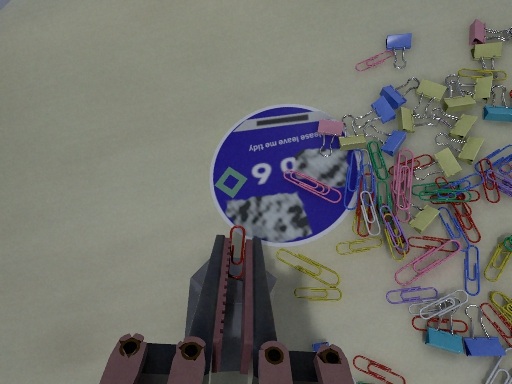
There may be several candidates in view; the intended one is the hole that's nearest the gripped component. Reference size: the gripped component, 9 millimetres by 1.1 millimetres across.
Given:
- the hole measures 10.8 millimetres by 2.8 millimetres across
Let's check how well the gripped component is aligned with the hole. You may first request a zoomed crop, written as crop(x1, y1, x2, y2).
crop(190, 210, 290, 310)
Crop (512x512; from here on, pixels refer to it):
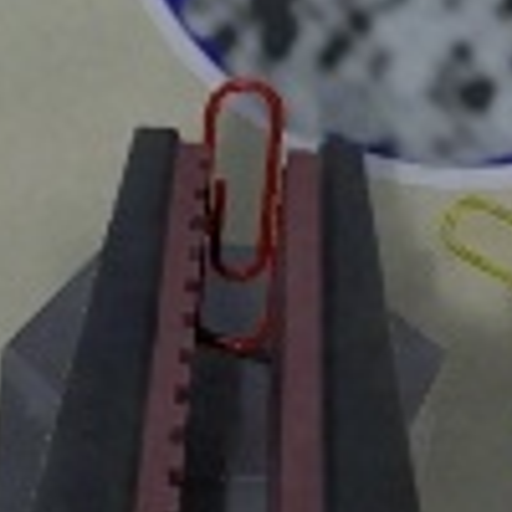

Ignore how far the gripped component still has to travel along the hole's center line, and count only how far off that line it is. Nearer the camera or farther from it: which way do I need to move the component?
Farther from it.

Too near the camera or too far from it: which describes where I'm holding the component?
Too near the camera.

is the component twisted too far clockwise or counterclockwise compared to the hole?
counterclockwise

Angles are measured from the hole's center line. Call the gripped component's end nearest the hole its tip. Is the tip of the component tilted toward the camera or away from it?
away

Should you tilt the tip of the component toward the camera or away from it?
toward
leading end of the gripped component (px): (230,350)
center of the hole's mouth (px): (232,346)
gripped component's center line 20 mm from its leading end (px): (244,196)
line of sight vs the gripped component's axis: 47°
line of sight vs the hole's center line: 55°
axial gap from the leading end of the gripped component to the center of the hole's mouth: 4 mm
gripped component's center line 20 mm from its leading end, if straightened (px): (256,180)
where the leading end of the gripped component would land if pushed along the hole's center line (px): (225,379)
